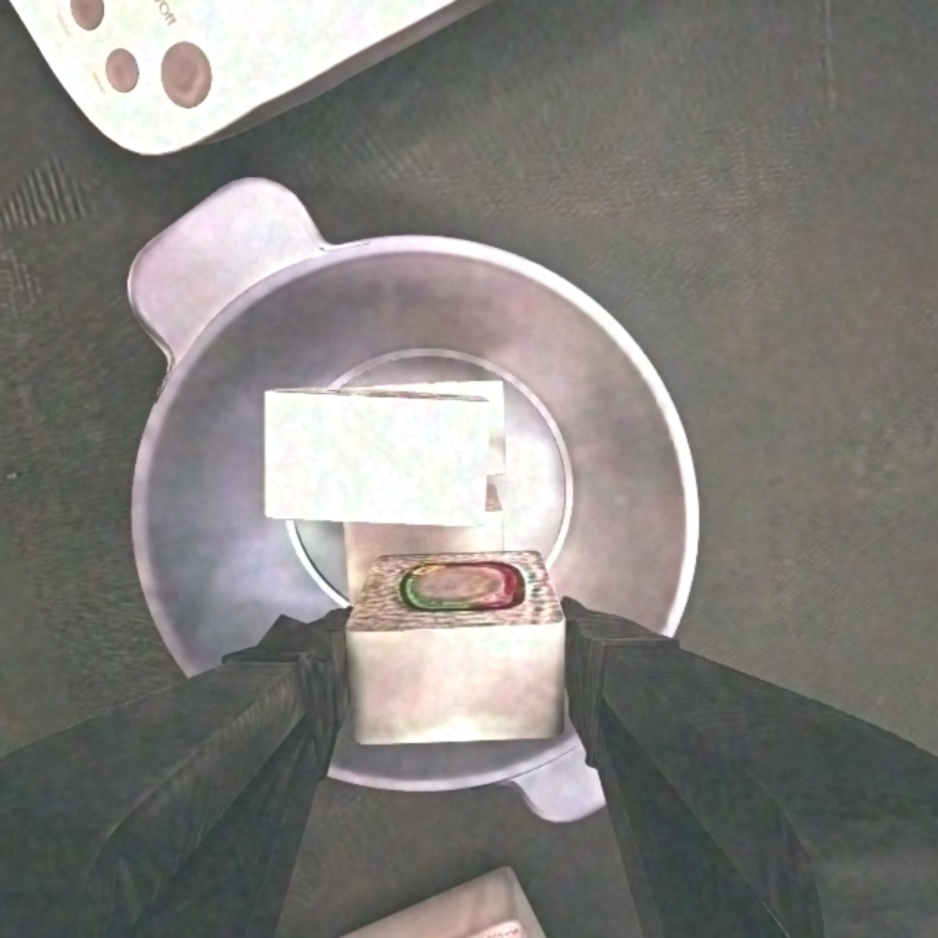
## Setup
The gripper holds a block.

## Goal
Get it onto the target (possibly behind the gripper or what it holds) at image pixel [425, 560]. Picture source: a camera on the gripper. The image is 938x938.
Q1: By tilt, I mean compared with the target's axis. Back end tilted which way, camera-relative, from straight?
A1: Away from the camera.

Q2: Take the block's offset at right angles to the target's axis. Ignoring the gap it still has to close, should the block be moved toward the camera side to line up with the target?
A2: Yes

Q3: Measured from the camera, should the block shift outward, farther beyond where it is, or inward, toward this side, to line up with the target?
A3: Inward

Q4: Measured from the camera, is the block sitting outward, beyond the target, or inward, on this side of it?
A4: Outward

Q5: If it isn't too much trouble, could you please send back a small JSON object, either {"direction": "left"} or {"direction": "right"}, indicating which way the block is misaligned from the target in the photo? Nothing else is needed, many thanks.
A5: {"direction": "right"}
